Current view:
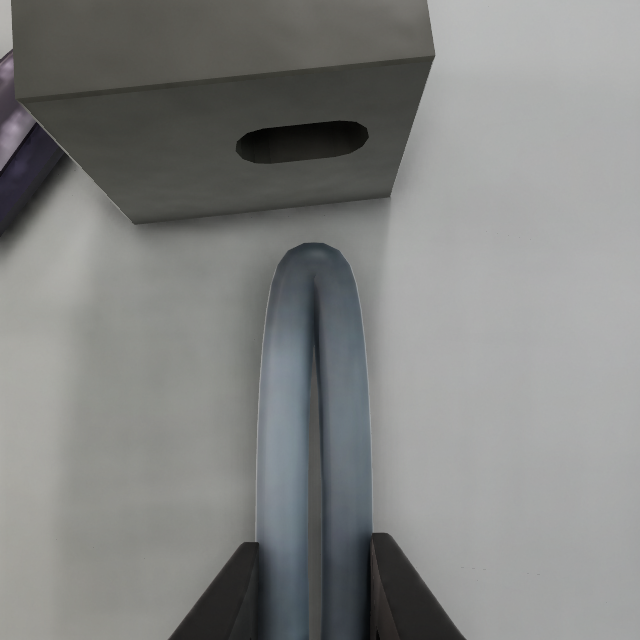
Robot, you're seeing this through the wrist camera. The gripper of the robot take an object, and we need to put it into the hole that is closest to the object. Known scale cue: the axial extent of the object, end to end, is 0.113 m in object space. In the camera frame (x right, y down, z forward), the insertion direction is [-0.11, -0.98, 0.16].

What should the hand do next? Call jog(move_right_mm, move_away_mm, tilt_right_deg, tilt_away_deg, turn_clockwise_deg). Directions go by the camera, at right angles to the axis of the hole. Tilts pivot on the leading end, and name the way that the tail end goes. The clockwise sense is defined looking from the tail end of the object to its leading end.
jog(0.1, -0.6, 6, -4, 0)
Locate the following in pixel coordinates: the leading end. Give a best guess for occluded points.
[313, 242]
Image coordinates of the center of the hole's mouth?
[302, 143]
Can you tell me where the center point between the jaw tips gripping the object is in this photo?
[314, 567]
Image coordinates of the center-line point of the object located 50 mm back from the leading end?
[314, 529]
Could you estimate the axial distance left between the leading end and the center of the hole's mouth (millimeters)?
18.5 mm
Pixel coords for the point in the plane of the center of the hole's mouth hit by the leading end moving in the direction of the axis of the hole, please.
[302, 144]
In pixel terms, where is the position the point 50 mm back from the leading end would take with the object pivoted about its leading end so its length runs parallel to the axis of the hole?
[346, 531]
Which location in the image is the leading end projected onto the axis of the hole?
[313, 241]
